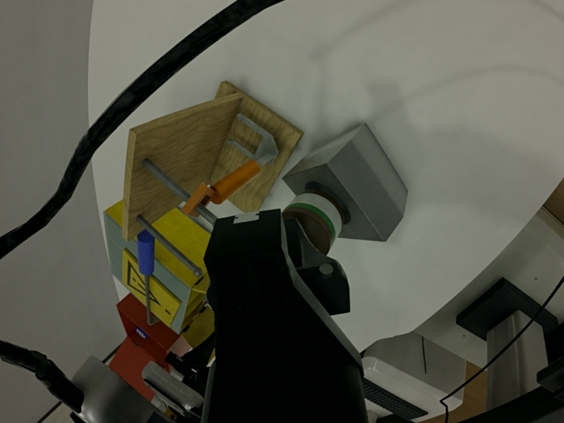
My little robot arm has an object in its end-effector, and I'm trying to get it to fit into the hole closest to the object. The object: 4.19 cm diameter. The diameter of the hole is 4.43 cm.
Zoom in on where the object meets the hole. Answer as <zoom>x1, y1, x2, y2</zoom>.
<zoom>260, 160, 360, 260</zoom>
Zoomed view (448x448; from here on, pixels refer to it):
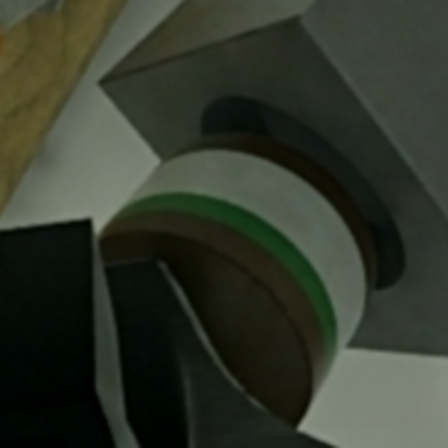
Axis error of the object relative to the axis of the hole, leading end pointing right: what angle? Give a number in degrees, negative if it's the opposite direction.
-5
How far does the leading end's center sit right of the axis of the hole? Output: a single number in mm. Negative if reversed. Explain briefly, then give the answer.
Leading end at [260, 239], hole at [299, 196]
Gap along the axis ≈ 10.9 mm
Pushed straight in, it lands at [300, 195]
Its miss has a component of 0.3 px right
Scale that way ≈ 5.88 px/mm
Offset = 0.3 / 5.88 = 0.1 mm
=> 0.1
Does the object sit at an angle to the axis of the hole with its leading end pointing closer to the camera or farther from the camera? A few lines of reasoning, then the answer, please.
If it were straight, the object would be seen about 68° from end-on
It's seen about 40° from end-on
Its rear end leans 68 - 40 = 28° closer to the camera, so its leading end points farther from the camera
=> Farther
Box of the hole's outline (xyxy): [200, 95, 405, 290]
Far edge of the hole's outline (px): [266, 233]
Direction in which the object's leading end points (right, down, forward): [0.46, -0.52, 0.72]
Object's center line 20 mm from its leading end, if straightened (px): [182, 323]
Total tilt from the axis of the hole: 29°
